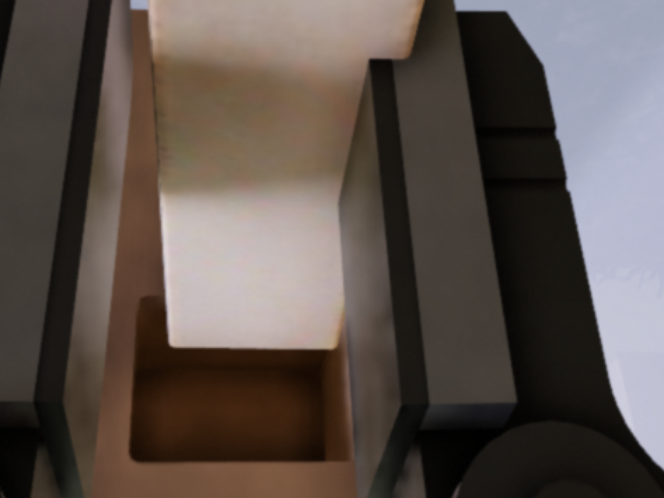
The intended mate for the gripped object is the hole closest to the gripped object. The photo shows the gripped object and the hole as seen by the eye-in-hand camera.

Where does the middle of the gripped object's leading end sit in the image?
(254, 296)

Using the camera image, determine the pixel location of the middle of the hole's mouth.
(244, 375)

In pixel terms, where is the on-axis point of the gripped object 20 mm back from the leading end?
(262, 213)

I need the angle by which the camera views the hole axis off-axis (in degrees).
20.8

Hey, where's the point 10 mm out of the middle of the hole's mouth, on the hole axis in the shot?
(253, 339)

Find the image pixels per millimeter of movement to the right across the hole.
9.4

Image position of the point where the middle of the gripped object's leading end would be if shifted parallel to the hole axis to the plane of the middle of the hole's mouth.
(252, 303)

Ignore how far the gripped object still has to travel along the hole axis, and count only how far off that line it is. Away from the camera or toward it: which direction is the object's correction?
Toward the camera.

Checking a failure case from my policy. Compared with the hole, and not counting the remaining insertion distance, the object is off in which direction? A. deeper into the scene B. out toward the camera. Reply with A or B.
A

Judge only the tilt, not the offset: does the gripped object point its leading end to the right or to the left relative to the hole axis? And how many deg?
2.9 degrees right

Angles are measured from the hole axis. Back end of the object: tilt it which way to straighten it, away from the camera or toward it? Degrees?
Away from the camera, 2.0°

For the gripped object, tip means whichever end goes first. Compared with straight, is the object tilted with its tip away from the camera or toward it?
It's tilted with its tip away from the camera.

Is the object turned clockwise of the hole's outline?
Yes.
